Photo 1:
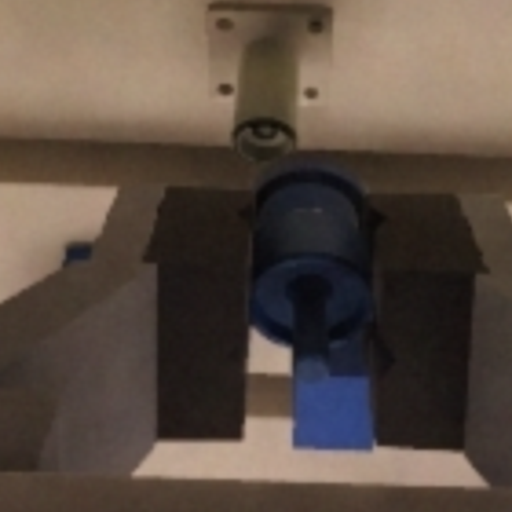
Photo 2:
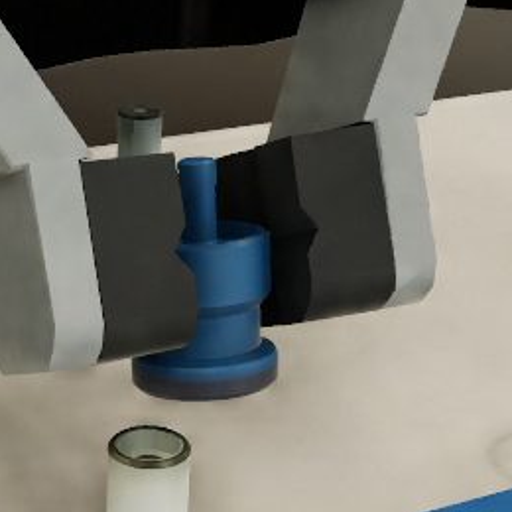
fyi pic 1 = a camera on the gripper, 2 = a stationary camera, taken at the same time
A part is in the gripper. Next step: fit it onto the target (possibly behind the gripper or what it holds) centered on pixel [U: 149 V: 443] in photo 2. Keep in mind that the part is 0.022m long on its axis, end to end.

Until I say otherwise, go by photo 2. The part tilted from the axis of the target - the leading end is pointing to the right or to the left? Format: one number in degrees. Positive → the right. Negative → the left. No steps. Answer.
5
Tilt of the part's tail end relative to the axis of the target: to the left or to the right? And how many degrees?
left, 5°
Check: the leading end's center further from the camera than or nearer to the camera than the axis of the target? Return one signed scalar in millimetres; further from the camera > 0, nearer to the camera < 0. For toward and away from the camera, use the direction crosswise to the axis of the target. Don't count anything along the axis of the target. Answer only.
1.5
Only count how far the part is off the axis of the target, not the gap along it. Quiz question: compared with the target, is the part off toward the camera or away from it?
Away from it
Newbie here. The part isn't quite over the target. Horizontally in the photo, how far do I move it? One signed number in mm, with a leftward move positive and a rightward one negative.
+5.3 mm
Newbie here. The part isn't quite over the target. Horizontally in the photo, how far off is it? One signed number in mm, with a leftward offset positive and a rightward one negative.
-5.3 mm
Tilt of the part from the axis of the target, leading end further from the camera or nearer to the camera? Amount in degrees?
nearer, 10°
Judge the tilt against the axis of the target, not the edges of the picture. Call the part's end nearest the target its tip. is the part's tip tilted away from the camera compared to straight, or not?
no
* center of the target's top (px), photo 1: (264,144)
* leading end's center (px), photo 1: (307,198)
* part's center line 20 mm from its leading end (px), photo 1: (310,350)
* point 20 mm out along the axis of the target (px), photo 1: (255,299)
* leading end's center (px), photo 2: (205,381)
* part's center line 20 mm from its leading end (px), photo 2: (196,180)
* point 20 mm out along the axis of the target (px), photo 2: (155,258)
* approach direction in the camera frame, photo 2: [-0.01, 0.89, 0.45]
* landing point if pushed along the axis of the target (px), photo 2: (202,438)
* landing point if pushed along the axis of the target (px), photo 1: (307,153)
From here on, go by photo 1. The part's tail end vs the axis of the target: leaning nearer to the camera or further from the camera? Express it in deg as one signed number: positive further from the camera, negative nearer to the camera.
-11
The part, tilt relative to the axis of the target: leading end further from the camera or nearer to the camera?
further
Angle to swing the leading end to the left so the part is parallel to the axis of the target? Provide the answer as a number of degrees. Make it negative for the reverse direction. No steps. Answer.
-1
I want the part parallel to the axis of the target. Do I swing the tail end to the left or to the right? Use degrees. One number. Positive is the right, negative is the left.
-1
